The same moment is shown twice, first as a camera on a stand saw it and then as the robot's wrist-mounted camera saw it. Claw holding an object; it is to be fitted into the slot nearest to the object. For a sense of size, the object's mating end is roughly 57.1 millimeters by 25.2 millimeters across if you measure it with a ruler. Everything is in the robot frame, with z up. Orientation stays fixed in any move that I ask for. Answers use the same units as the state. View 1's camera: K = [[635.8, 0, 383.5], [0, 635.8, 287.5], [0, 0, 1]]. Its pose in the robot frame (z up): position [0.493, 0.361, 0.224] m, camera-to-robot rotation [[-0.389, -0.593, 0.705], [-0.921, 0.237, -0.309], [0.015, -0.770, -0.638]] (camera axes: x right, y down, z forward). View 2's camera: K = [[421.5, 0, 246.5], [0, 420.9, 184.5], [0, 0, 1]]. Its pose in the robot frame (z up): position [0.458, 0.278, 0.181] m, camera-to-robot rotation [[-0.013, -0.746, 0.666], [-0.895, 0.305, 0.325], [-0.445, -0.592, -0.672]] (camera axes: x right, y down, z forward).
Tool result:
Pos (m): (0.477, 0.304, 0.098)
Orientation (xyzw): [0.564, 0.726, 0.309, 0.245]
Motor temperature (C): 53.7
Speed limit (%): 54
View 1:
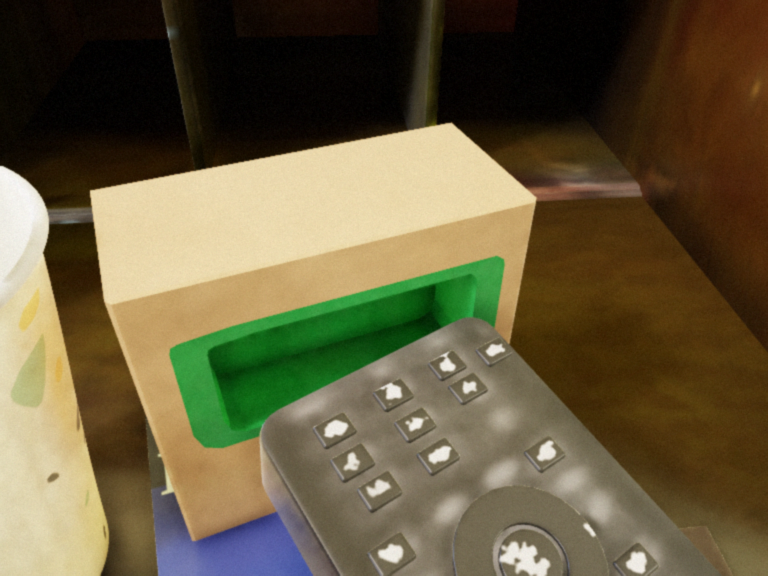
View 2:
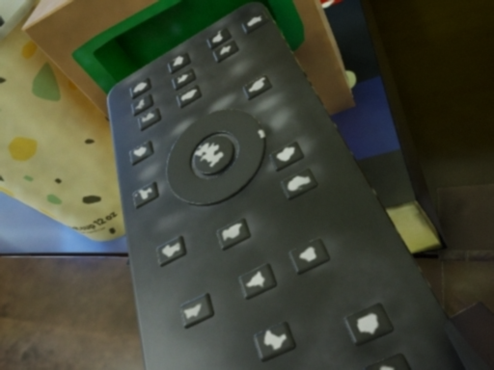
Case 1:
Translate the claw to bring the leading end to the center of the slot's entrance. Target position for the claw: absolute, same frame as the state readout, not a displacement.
(0.484, 0.305, 0.102)
